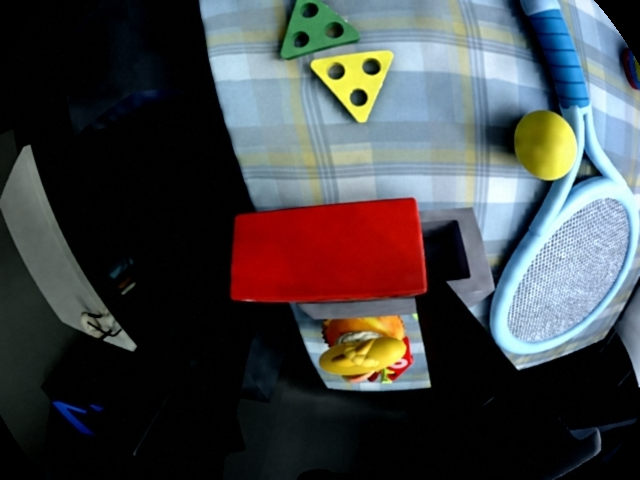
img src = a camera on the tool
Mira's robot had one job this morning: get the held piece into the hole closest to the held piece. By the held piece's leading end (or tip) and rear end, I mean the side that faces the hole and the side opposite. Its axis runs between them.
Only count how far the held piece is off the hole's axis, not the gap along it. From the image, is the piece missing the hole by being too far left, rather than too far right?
Yes
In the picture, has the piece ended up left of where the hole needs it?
Yes
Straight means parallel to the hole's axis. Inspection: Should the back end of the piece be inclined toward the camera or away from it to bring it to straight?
The back end should be inclined 13.6° away from the camera.
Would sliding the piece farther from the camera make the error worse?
No
